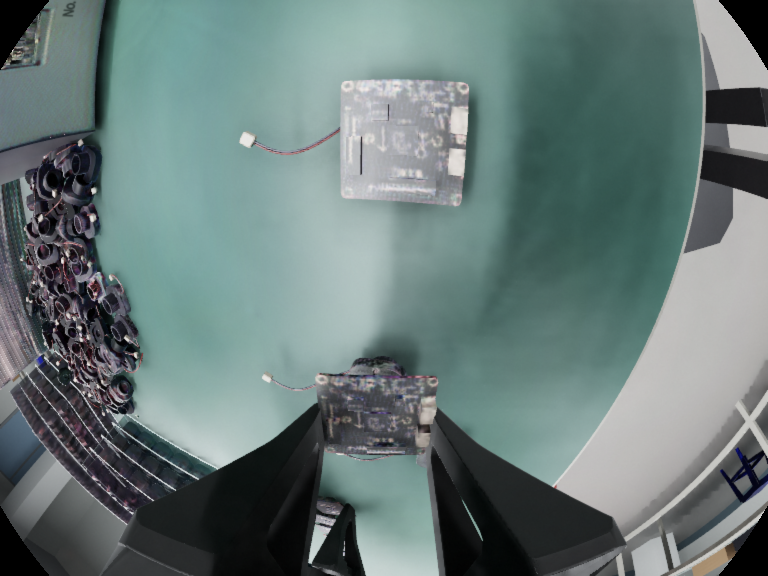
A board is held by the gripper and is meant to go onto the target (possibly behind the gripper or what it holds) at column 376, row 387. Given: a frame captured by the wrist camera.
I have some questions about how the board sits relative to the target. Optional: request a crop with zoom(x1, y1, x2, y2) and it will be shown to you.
zoom(270, 290, 480, 500)
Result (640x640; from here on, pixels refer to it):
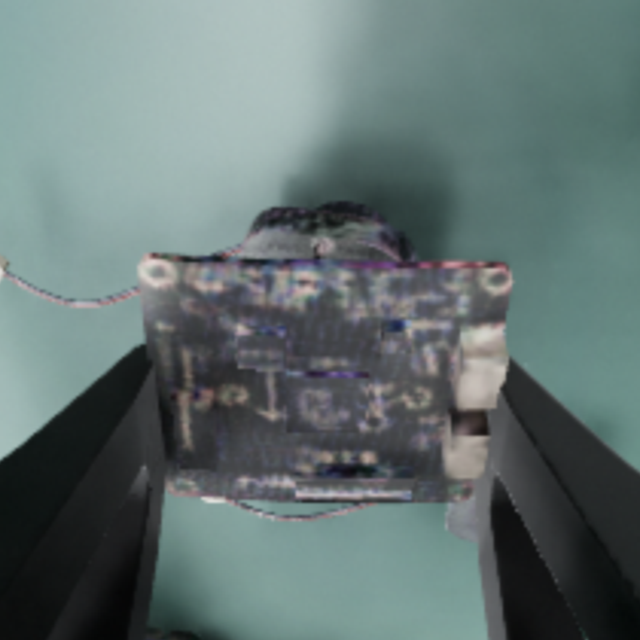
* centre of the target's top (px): [323, 298]
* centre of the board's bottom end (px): [321, 388]
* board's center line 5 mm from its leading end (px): [321, 419]
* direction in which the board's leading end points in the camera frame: [-0.01, -0.35, 0.94]
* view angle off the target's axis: 46°
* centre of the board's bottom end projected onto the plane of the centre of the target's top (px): [366, 231]
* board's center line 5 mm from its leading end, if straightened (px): [312, 421]
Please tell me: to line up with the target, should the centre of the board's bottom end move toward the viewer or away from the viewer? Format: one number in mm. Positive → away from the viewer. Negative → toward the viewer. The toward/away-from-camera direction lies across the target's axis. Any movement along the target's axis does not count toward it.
14.9
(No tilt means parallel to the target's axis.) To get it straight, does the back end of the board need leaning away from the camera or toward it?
Away from the camera
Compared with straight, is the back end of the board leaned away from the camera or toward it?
Toward the camera
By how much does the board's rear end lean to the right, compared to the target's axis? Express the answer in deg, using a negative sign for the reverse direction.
11
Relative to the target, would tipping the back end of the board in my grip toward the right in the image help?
No
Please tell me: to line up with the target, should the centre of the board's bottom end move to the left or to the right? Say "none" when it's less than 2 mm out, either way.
left
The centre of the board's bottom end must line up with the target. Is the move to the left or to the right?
left
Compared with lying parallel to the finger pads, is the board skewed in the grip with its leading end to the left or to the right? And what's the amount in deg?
0°
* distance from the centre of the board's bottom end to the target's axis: 15.2 mm
